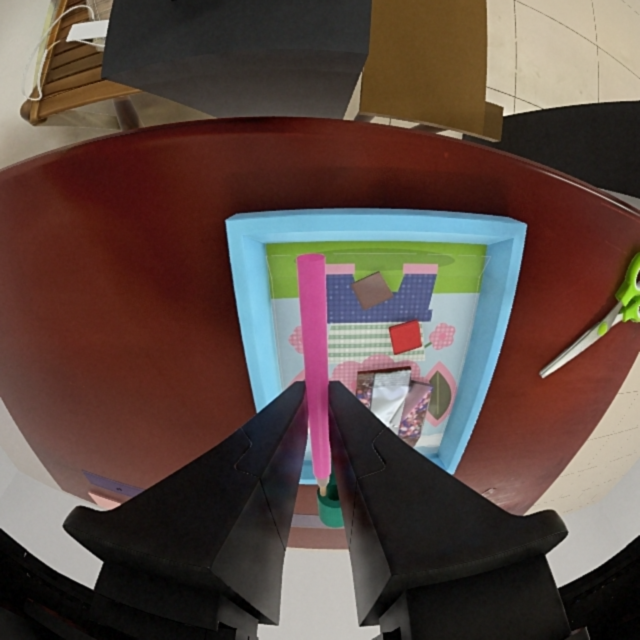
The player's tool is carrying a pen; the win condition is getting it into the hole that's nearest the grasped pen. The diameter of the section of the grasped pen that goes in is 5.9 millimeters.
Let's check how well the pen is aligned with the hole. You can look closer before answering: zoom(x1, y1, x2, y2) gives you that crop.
zoom(250, 440, 350, 540)
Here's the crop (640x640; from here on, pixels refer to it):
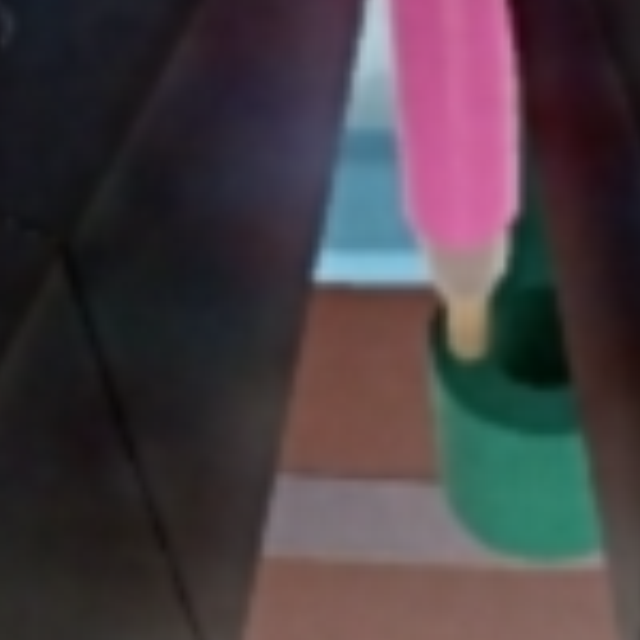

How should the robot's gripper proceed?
Move the pen 5.7 mm right. Then push it straight in.

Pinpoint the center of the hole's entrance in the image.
(549, 336)

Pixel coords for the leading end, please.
(469, 344)

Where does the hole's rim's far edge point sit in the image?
(546, 284)

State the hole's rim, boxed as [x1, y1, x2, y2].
[484, 284, 613, 389]

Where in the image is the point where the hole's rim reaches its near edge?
(551, 389)

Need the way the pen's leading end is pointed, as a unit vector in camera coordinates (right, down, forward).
[0.04, 0.88, 0.47]

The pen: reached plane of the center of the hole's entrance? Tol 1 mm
yes

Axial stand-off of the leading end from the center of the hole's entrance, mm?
0.7 mm

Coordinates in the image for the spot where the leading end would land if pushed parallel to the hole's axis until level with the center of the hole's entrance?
(469, 349)

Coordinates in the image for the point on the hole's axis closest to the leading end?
(549, 331)
